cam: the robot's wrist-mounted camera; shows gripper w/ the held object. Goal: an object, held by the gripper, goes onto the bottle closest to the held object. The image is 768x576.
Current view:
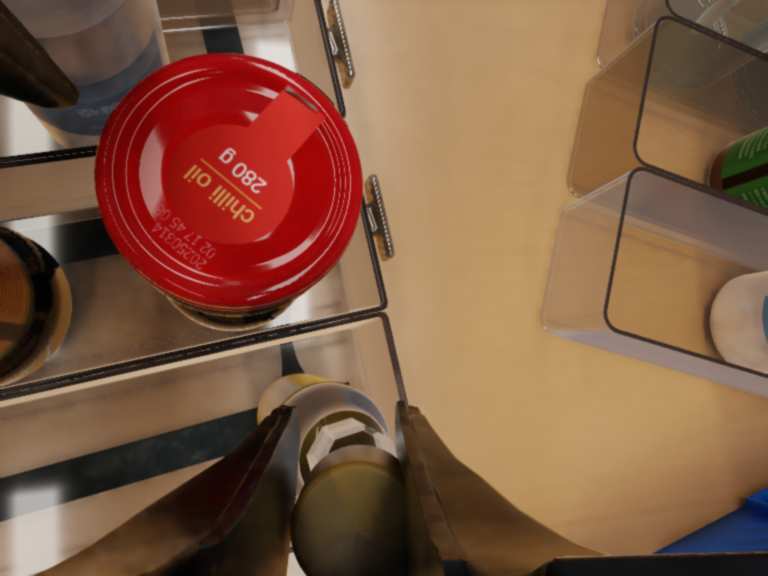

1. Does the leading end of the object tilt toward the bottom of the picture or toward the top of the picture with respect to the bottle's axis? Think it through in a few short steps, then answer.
Leading end at (359, 503)
10 mm back along its center line: (358, 517)
If it were straight, that would be at (369, 515)
The difference has a component of 1.9 px toward the bottom of the picture
At about 4.84 px/mm, that's 1.9 / 4.84 = 0.4 mm
Its rear end leans asin(0.4 / 10) = 2° that way, so its leading end points toward the top of the picture
Answer: up
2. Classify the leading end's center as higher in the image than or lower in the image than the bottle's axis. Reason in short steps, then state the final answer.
Leading end at (359, 503), bottle at (358, 469)
Gap along the axis ≈ 3.8 mm
Pushed straight on, it lands at (356, 499)
Its miss has a component of 30.2 px toward the bottom of the picture
Scale that way ≈ 4.34 px/mm
Offset = 30.2 / 4.34 = 7.0 mm
Answer: lower
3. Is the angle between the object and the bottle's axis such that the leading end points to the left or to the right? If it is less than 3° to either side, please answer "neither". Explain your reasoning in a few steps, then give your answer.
Leading end at (359, 503)
10 mm back along its center line: (358, 517)
If it were straight, that would be at (369, 515)
The difference has a component of 10.4 px to the left
At about 4.58 px/mm, that's 10.4 / 4.58 = 2.3 mm
Its rear end leans asin(2.3 / 10) = 13° that way, so its leading end points to the right
Answer: right
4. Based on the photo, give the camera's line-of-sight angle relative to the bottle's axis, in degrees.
16
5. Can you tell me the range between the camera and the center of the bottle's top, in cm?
14.7 cm
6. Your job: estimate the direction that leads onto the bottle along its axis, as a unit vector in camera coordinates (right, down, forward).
[-0.25, 0.11, 0.96]
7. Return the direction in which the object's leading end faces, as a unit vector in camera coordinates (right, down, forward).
[-0.02, 0.07, 1.00]
